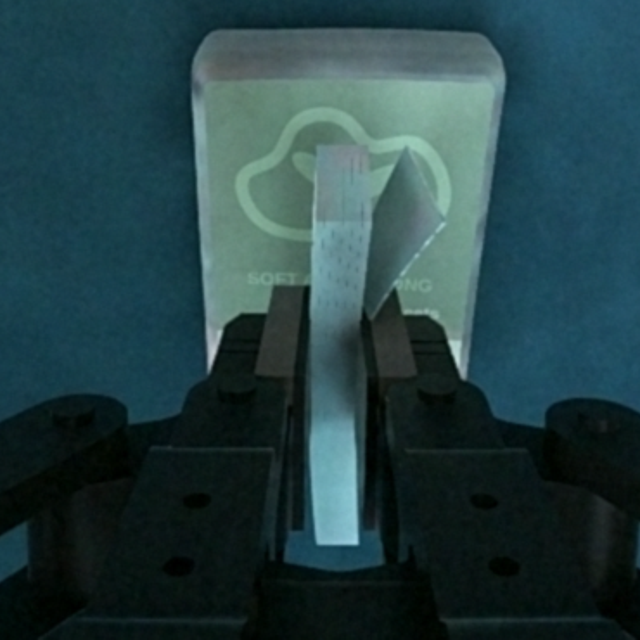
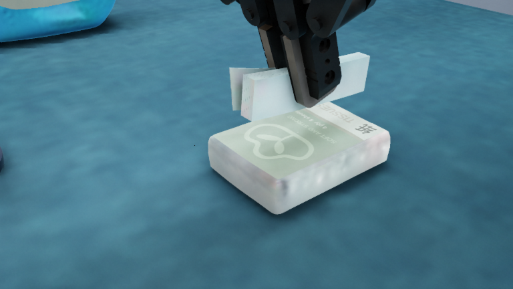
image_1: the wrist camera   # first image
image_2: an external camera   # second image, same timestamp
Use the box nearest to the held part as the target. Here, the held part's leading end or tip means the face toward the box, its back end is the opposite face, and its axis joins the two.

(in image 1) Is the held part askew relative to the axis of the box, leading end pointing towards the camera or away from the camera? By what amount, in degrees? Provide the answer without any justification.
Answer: towards, 5°
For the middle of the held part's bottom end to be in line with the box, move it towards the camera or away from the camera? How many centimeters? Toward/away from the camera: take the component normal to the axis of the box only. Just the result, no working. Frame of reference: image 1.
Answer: towards, 0.23 cm
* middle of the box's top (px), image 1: (344, 257)
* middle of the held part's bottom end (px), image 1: (346, 320)
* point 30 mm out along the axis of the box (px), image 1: (346, 367)
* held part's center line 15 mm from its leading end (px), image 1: (347, 386)
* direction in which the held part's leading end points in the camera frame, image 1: [-0.02, -0.56, 0.83]
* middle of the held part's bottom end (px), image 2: (305, 101)
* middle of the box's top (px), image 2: (301, 131)
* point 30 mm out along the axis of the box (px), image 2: (303, 74)
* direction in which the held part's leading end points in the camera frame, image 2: [-0.06, 0.89, 0.45]
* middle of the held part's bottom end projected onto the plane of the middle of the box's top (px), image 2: (304, 129)
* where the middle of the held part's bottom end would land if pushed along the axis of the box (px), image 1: (345, 266)
